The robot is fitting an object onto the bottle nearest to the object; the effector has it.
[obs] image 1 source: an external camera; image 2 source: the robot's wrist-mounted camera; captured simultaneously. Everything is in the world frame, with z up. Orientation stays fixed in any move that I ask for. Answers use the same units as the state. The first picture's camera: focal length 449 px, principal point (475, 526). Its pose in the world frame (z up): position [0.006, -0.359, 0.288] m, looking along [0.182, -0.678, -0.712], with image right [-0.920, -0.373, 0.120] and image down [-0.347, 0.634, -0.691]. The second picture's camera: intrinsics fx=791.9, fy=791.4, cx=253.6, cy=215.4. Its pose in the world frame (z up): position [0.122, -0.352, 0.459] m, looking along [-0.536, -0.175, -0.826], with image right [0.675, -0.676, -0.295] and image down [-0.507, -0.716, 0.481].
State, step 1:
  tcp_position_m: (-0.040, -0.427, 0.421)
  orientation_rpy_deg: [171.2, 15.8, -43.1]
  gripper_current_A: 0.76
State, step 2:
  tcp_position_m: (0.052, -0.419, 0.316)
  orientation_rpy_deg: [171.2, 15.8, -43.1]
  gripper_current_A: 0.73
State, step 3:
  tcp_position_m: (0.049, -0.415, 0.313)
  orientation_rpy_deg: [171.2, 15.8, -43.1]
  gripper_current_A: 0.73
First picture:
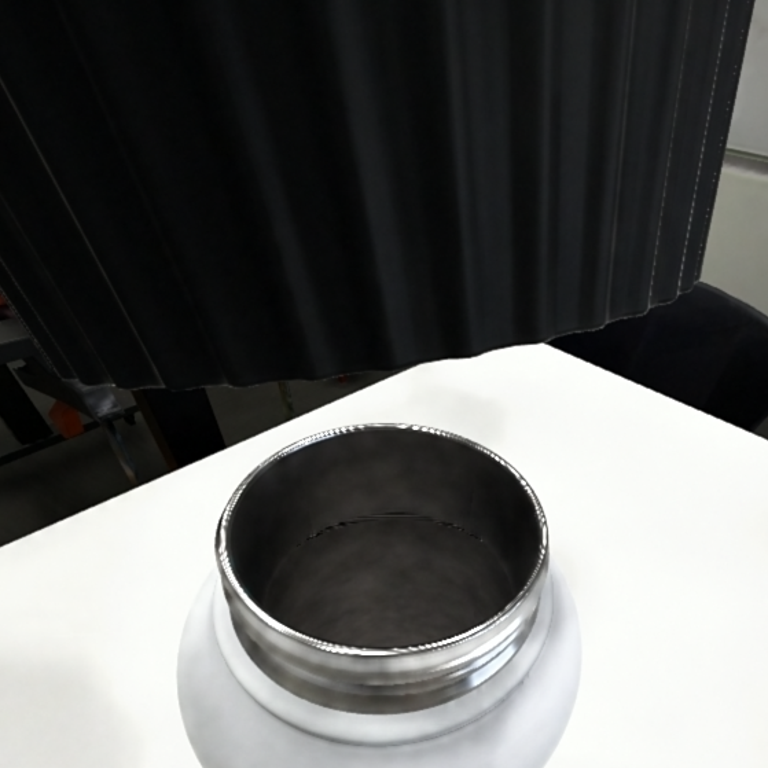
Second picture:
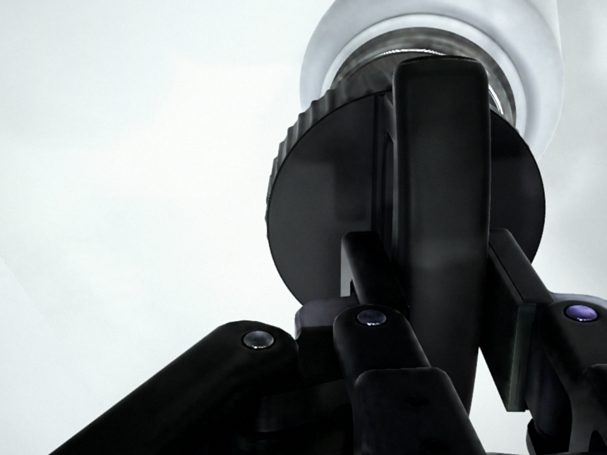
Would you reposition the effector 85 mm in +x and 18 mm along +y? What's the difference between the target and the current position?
(0.085, 0.018, 0.000)
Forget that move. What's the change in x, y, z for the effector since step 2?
(-0.003, 0.004, -0.003)
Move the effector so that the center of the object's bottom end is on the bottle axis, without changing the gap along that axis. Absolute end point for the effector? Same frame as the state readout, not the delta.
(0.049, -0.415, 0.313)
